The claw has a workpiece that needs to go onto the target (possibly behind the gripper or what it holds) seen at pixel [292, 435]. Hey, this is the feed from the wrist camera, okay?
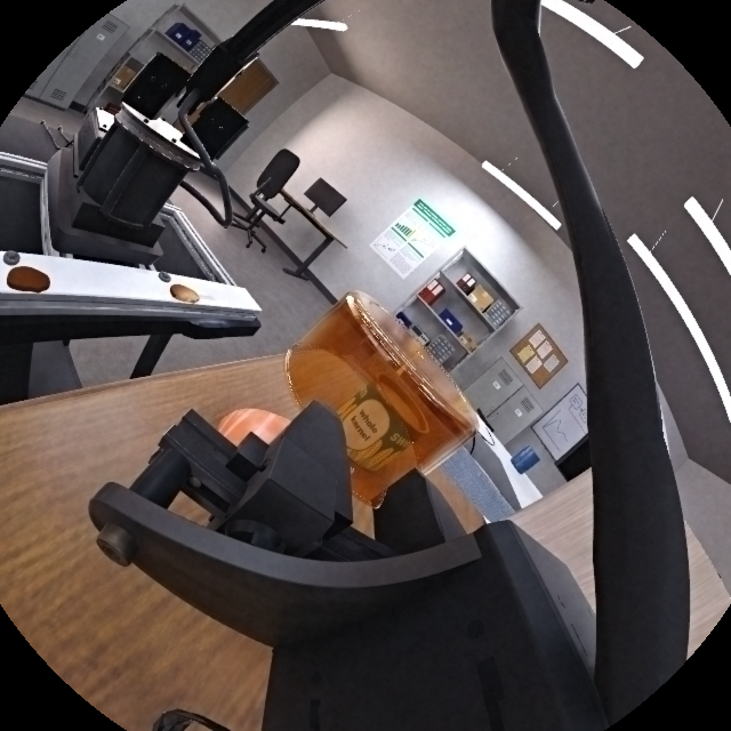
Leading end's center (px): (358, 411)
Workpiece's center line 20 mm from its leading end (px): (390, 383)
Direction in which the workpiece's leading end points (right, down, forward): [-0.70, 0.66, 0.28]
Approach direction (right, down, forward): [-0.71, 0.66, 0.25]
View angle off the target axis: 56°
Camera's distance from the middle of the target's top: 15.3 cm
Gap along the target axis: 34.8 mm
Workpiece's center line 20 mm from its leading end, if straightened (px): (390, 383)
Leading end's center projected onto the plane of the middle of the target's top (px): (310, 452)

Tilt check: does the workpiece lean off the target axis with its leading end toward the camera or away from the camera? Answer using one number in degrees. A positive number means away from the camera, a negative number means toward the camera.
2

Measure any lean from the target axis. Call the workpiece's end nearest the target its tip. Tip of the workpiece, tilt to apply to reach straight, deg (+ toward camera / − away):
2°

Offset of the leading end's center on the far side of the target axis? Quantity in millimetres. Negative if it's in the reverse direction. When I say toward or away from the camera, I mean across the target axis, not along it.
2.0
